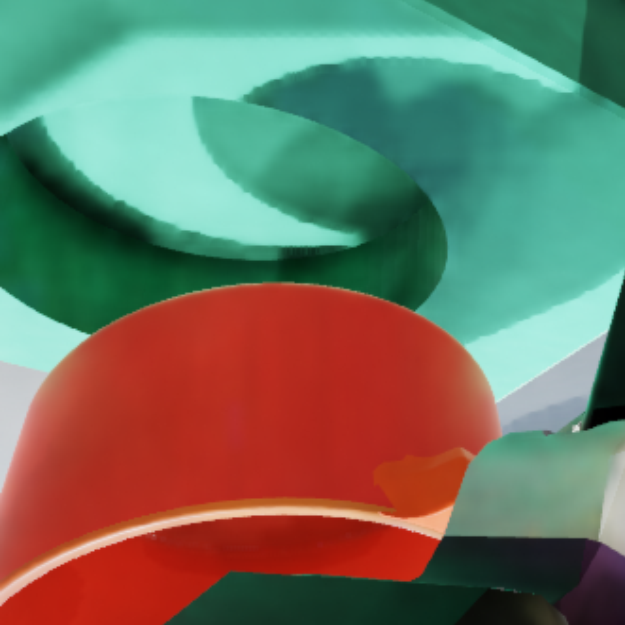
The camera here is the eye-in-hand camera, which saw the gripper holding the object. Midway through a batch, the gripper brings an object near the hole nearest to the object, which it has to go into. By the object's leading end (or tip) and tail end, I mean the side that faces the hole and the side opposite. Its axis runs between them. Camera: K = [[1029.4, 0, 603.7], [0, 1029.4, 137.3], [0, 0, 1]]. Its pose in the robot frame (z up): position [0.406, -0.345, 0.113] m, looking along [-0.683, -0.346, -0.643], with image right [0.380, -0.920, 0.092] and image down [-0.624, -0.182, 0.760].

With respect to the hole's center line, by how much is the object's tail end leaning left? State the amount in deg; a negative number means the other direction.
-2

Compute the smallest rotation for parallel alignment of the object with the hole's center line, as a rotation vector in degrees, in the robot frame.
[-2, -12, 0]

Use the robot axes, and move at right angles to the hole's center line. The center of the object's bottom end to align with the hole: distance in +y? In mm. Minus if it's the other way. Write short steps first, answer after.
Move right ≈ -11.2 mm, along [0.06, -1.00, 0.00]
Move away from the camera ≈ -7.9 mm, along [-1.00, -0.06, 0.00]
y: -11.2 × -1.0 + -7.9 × -0.06 = 11.7 mm
=> 11.7

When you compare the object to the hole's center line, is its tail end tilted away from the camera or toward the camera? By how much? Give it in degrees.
12 degrees toward

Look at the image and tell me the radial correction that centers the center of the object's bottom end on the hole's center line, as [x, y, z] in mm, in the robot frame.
[7.1, 11.7, 0.0]

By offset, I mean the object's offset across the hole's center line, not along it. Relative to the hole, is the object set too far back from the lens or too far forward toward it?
Too far back from the lens, 7.9 mm.

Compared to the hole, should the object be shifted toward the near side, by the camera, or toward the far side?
Toward the near side, 7.9 mm.

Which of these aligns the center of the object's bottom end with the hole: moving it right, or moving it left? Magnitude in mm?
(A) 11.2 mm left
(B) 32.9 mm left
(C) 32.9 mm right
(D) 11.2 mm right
A

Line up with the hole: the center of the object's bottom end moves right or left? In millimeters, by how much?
11.2 mm left

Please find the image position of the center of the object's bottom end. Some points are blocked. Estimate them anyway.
[275, 424]

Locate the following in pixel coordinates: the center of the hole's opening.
[216, 250]

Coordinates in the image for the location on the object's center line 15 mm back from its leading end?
[270, 523]

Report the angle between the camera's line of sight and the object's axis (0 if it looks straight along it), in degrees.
53

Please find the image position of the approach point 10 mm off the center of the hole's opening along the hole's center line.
[205, 311]

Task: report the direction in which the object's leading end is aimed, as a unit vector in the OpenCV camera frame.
[-0.19, -0.62, 0.76]

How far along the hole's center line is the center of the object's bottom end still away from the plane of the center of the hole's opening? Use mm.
22.0 mm

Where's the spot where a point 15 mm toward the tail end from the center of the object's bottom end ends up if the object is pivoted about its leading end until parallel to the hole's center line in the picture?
[262, 534]

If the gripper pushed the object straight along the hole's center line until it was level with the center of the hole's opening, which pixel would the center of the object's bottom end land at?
[292, 287]

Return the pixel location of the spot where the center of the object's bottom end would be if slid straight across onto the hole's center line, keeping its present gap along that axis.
[190, 392]
